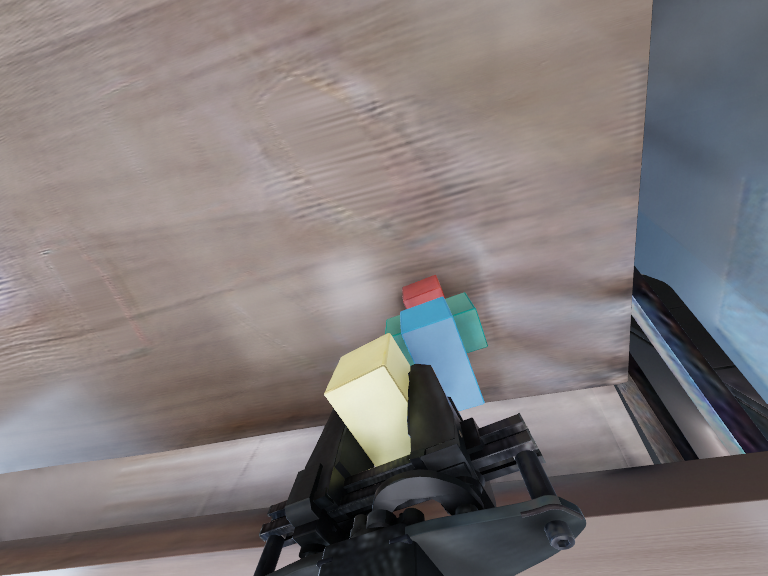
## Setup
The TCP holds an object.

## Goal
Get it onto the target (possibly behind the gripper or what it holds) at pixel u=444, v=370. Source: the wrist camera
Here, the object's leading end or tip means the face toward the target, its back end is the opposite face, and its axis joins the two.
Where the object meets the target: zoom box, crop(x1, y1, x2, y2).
crop(280, 250, 550, 520)
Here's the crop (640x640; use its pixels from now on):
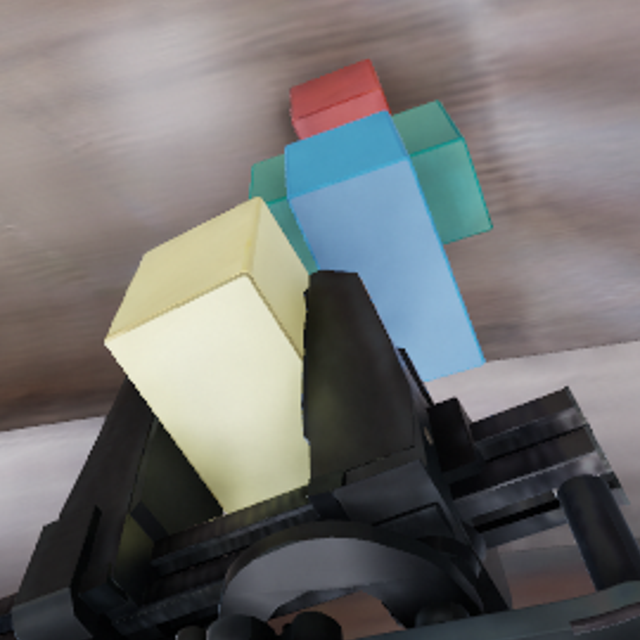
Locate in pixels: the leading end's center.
(274, 339)
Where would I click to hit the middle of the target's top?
(390, 285)
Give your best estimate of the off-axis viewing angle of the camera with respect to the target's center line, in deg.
37.4°
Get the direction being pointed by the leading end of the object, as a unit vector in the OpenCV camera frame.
[0.08, -0.27, 0.96]
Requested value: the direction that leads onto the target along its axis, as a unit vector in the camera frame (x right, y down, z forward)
[0.05, -0.34, 0.94]
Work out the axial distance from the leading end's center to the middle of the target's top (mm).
16.2 mm
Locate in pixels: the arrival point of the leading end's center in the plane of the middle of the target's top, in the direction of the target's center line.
(275, 291)
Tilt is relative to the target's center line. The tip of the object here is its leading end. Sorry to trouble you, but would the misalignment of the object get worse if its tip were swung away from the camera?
Yes
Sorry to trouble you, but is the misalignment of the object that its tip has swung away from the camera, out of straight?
Yes
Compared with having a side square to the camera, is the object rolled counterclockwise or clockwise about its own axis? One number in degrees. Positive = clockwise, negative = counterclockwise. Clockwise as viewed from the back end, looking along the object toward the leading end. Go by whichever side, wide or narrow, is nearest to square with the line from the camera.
-33.1
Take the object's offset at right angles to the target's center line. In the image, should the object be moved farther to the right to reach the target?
Yes
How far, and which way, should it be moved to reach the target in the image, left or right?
26.7 mm right
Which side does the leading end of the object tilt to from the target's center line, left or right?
Right
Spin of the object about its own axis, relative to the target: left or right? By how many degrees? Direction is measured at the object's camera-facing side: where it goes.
Left, 7.9°
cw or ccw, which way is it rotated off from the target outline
ccw
